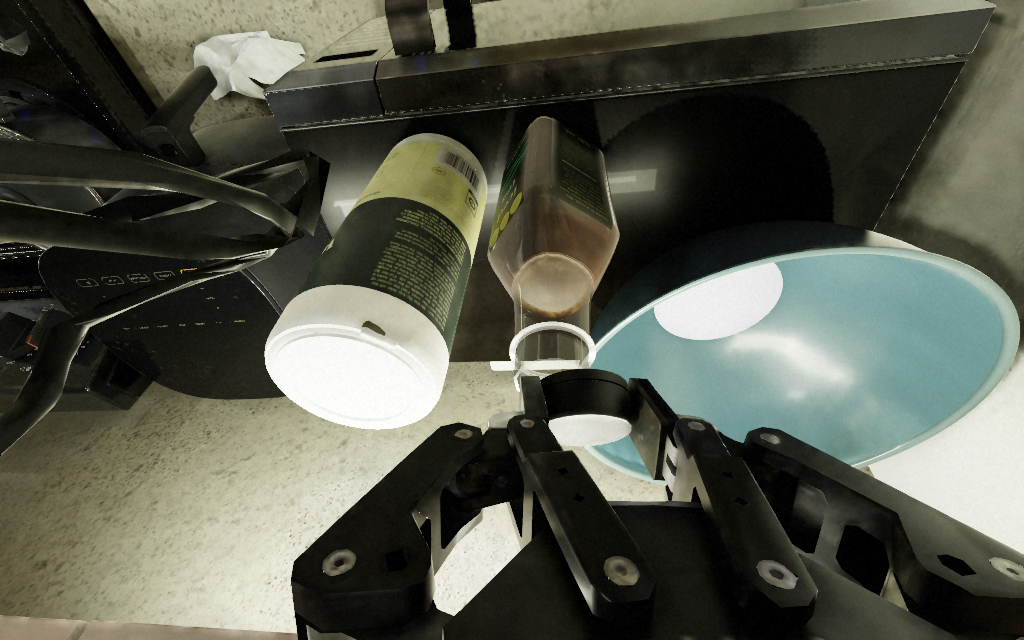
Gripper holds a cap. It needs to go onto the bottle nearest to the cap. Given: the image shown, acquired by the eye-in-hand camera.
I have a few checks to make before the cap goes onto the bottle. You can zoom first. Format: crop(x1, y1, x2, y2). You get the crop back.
crop(500, 260, 760, 520)
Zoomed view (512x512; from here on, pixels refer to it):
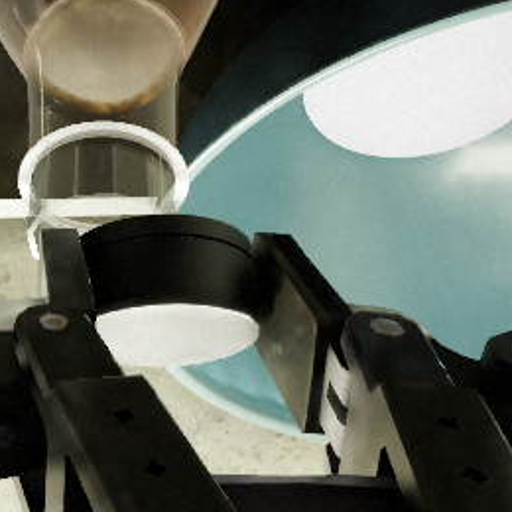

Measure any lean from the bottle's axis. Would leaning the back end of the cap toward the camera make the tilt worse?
No

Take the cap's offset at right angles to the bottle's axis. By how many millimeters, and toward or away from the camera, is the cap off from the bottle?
3.1 mm toward the camera.

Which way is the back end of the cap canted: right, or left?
It's canted right.

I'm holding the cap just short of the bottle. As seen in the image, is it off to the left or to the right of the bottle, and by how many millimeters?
To the right, 11.6 mm

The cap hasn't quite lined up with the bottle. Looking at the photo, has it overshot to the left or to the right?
It has overshot to the right.

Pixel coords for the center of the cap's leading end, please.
(157, 254)

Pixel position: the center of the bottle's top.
(101, 241)

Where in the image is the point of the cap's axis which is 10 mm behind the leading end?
(161, 300)

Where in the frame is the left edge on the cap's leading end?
(64, 259)

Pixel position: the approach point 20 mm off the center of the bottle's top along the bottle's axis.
(101, 321)

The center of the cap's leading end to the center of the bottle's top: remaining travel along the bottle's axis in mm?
5.8 mm

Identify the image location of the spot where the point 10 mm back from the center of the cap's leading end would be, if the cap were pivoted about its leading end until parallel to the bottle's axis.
(159, 295)

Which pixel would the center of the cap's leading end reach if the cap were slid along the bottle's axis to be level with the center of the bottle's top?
(155, 232)
